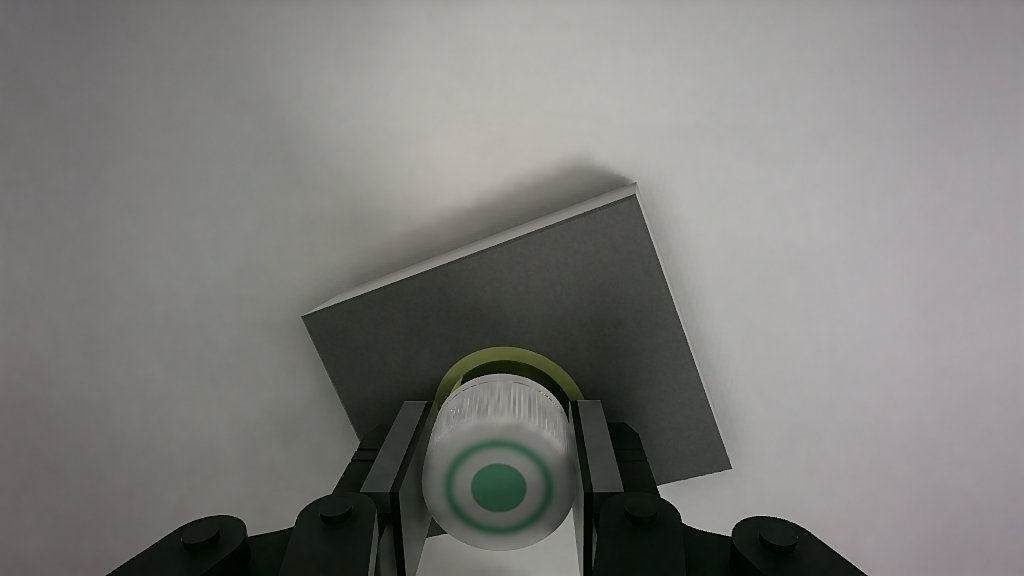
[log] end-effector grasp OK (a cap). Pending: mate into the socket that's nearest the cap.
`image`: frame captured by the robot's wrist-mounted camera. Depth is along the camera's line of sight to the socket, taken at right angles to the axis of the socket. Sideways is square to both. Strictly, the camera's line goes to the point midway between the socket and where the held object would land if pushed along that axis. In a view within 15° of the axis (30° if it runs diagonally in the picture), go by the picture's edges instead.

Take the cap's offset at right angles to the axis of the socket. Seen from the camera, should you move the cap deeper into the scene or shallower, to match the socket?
Deeper
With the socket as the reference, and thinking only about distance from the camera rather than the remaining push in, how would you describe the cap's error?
Closer to the camera than the target
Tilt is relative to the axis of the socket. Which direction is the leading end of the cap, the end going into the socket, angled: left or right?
left
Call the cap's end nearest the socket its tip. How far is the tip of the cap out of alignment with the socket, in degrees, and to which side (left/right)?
10 degrees, left
